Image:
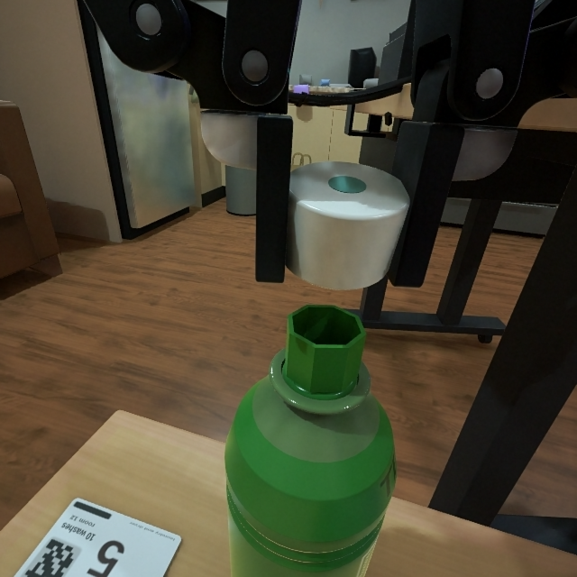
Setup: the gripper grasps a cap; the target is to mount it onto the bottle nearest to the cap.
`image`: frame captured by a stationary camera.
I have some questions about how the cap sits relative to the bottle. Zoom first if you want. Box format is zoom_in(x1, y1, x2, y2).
zoom_in(200, 100, 470, 370)
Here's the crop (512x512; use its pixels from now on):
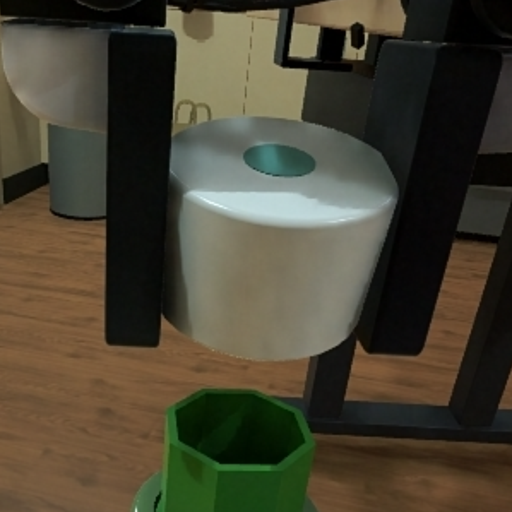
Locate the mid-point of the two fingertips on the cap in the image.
x=253, y=321
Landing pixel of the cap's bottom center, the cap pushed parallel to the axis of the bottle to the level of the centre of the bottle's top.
x=238, y=424
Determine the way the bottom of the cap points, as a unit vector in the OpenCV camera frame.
[-0.06, 0.75, 0.66]
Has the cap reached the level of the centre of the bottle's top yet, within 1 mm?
no
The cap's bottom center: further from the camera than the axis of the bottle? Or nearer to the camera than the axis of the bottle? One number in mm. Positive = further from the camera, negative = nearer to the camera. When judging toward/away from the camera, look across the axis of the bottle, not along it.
0
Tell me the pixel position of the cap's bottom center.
x=254, y=295
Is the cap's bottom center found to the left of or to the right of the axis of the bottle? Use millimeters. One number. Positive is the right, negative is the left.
0
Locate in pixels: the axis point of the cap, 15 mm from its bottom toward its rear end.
x=271, y=201
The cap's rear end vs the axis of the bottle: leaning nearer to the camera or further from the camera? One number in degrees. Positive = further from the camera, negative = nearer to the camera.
-13
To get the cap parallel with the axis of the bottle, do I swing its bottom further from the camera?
no
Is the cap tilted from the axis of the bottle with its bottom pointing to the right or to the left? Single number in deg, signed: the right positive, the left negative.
-2
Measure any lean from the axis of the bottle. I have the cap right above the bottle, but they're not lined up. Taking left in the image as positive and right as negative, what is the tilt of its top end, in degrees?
-2°
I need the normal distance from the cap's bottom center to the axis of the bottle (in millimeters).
0 mm
